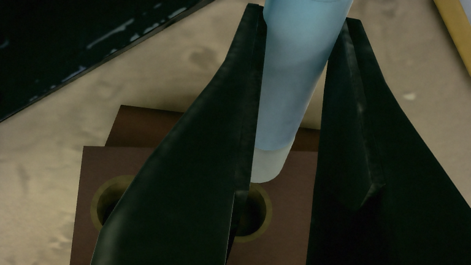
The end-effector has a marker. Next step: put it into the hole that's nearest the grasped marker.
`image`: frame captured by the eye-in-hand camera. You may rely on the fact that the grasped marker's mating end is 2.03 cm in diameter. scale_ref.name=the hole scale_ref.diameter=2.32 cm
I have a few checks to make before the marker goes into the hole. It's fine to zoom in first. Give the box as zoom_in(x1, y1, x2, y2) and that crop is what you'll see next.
zoom_in(140, 15, 390, 265)
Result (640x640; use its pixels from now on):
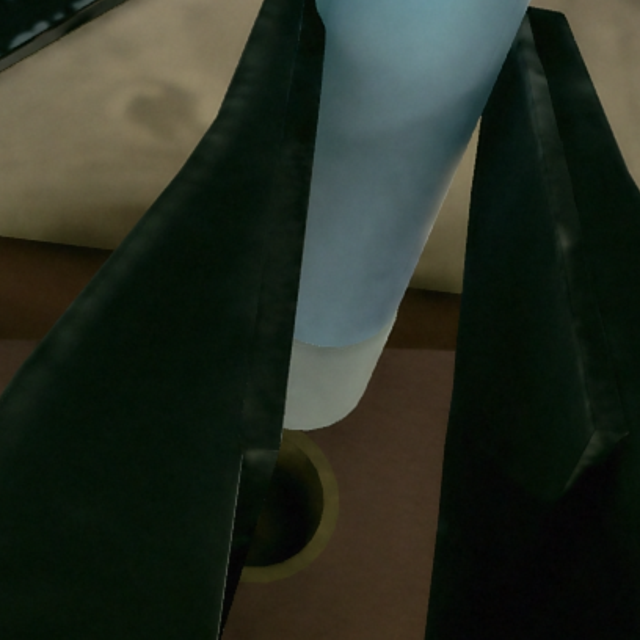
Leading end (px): (295, 372)
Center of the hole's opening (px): (253, 496)
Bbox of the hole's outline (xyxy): [181, 429, 324, 567]
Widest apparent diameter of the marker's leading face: 137 px
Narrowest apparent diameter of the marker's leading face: 119 px
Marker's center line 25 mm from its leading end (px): (324, 283)
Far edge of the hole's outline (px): (276, 433)
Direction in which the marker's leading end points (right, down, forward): [-0.12, 0.51, 0.85]
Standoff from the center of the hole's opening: 29 mm
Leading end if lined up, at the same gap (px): (276, 433)
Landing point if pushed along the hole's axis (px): (270, 440)
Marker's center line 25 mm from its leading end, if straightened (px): (323, 297)
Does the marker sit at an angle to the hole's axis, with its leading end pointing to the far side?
No
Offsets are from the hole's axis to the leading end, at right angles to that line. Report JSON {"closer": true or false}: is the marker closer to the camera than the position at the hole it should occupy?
{"closer": false}
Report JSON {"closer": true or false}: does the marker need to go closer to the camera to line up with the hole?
{"closer": true}
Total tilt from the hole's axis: 5°
